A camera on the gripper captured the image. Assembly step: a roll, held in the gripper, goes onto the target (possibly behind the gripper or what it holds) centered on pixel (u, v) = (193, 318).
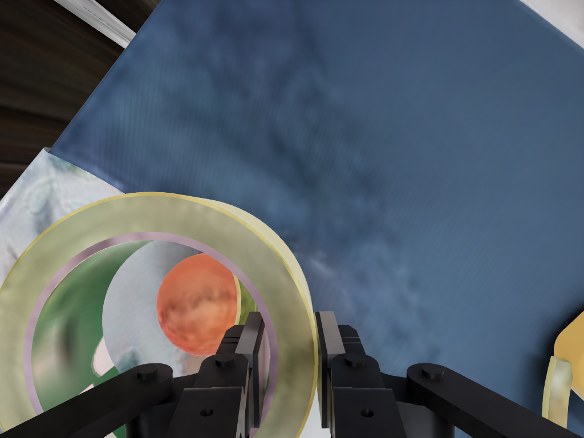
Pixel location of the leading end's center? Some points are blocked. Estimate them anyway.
(189, 321)
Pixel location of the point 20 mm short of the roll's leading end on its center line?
(175, 334)
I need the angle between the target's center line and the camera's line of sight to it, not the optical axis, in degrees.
24
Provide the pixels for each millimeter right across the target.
2.3
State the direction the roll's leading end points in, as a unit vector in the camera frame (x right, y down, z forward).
[0.02, -0.01, 1.00]
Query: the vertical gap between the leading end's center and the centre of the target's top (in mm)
4.3
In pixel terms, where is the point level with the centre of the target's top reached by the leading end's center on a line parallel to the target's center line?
(192, 318)
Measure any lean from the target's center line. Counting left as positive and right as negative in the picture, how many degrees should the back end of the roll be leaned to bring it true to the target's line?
3°
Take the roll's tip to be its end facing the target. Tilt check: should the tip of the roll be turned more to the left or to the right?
right
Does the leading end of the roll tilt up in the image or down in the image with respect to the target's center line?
Down
